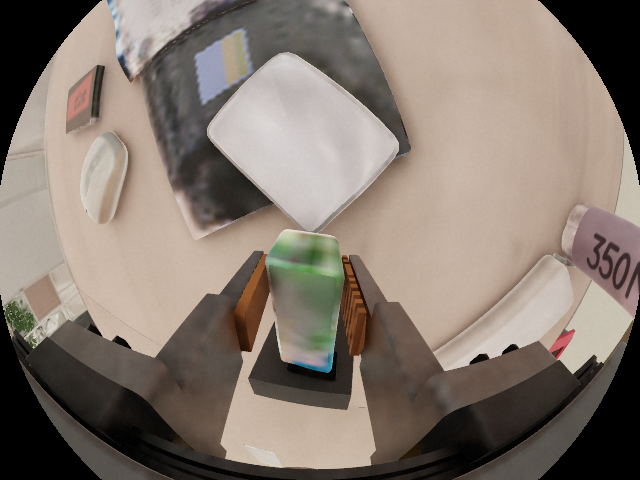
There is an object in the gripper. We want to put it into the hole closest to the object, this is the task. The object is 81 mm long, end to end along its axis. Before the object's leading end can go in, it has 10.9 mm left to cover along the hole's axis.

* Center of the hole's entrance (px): (313, 363)
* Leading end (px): (308, 353)
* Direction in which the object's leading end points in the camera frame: [-0.03, 0.83, 0.55]
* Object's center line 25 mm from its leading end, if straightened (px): (307, 325)
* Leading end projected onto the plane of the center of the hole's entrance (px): (308, 363)
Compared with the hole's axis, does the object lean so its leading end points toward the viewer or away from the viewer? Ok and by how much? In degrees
11 degrees away
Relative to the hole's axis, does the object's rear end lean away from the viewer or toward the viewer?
Toward
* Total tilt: 11 degrees
